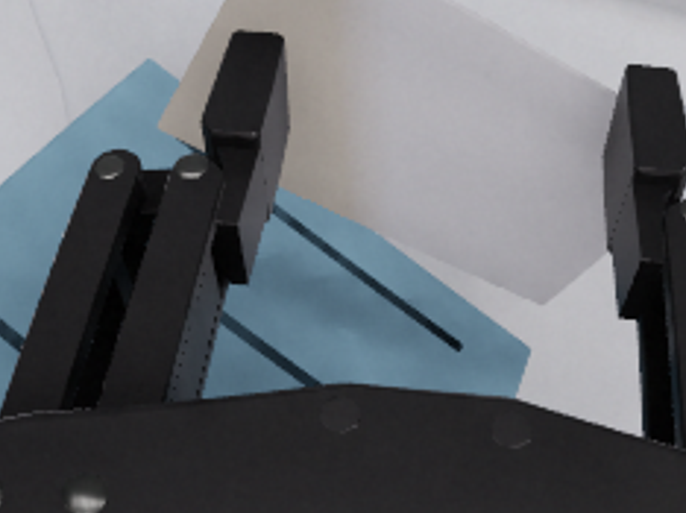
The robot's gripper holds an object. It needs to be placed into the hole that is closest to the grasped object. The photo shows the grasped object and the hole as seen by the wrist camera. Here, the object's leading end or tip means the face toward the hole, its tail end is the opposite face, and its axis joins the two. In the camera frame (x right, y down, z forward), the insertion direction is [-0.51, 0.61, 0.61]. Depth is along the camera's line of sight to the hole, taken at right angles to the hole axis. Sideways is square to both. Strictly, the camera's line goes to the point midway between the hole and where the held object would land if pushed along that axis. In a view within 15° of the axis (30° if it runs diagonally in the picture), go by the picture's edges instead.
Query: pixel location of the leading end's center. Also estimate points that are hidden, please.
[362, 223]
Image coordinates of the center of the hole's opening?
[254, 341]
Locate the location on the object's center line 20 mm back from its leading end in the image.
[425, 150]
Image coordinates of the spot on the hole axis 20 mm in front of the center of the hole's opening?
[301, 288]
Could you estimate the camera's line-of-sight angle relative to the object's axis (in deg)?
47
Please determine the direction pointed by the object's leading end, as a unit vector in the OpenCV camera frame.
[-0.50, 0.61, 0.61]
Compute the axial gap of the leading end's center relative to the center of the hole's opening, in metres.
0.0344
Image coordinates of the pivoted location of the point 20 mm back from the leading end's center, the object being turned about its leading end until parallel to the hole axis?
[427, 150]
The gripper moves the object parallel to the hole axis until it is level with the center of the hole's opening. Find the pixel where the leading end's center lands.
[274, 321]
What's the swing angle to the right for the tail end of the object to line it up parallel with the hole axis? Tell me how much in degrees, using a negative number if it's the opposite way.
0
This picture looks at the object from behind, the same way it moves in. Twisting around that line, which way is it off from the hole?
Counterclockwise.
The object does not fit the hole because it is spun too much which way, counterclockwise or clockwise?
counterclockwise
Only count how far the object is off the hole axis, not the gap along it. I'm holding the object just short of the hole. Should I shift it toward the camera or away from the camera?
I should shift it toward the camera.
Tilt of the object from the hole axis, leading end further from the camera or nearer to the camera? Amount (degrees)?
1° further
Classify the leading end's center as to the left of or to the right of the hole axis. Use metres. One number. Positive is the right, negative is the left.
0.0004
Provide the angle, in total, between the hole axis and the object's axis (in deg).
1
